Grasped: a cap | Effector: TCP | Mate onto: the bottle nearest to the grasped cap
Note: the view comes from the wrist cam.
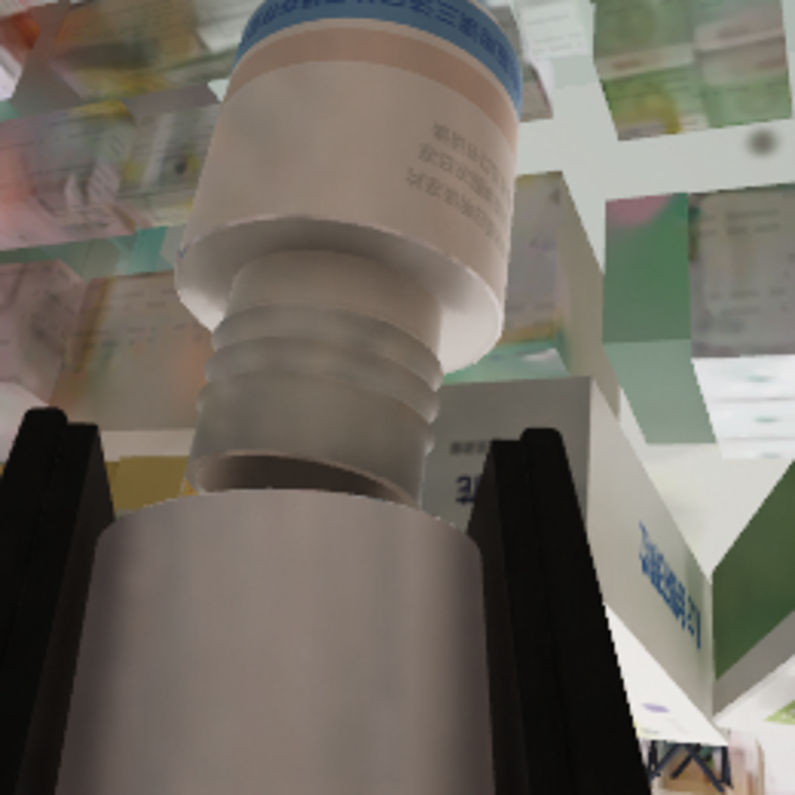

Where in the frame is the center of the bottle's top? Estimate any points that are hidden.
(301, 496)
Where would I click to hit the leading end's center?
(290, 559)
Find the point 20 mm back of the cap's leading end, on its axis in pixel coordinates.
(279, 770)
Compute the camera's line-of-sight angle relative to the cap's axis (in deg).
72.0°
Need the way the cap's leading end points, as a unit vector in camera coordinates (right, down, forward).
[0.01, -0.82, 0.58]
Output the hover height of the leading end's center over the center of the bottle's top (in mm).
7.0 mm
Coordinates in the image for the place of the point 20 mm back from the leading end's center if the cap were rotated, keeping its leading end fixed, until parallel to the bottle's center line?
(251, 769)
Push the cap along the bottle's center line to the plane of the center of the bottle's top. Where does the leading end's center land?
(302, 496)
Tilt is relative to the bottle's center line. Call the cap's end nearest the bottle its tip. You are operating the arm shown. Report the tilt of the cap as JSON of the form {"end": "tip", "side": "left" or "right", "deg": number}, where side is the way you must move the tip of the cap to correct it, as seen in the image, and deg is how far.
{"end": "tip", "side": "right", "deg": 7.5}
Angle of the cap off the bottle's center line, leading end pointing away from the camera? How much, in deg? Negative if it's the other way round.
3.8
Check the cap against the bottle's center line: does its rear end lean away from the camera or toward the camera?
toward
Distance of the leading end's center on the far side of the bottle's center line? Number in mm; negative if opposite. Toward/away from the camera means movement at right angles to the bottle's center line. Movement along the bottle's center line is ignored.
0.1
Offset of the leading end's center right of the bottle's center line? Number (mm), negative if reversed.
0.1
